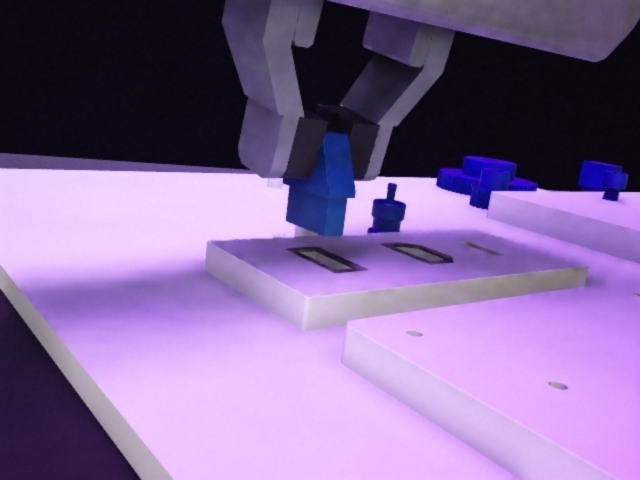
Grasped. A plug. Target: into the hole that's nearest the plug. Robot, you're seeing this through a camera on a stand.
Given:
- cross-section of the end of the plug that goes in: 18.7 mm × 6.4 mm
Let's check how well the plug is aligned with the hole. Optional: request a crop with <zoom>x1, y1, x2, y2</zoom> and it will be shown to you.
<zoom>220, 90, 430, 300</zoom>
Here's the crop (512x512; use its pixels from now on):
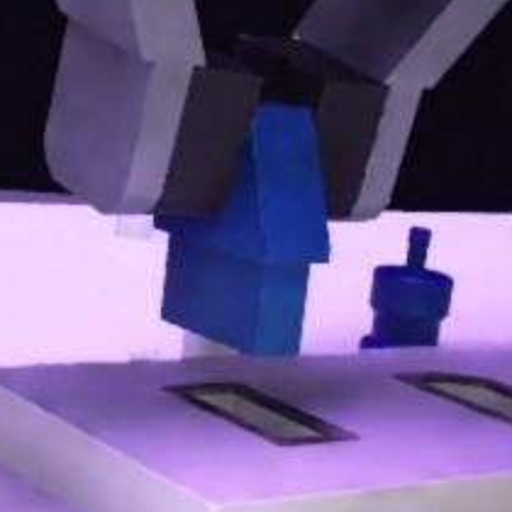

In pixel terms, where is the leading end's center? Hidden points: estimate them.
[227, 336]

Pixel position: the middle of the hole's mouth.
[257, 411]

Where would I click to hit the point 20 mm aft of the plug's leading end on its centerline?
[247, 162]

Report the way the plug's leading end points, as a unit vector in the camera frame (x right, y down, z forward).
[-0.11, 0.97, 0.22]

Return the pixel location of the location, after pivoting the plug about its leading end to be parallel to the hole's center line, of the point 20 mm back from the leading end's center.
[249, 163]

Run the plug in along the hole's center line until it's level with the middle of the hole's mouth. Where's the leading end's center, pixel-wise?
[219, 401]

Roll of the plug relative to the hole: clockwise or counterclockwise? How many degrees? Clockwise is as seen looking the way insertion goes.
Counterclockwise, 0.2 deg

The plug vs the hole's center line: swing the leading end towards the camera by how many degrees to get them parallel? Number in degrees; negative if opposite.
-0.7

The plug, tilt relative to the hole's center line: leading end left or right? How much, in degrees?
Right, 0.7 deg

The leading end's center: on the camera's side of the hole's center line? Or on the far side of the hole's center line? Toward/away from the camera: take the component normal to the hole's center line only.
Far side

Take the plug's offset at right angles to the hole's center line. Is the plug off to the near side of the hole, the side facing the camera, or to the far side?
far
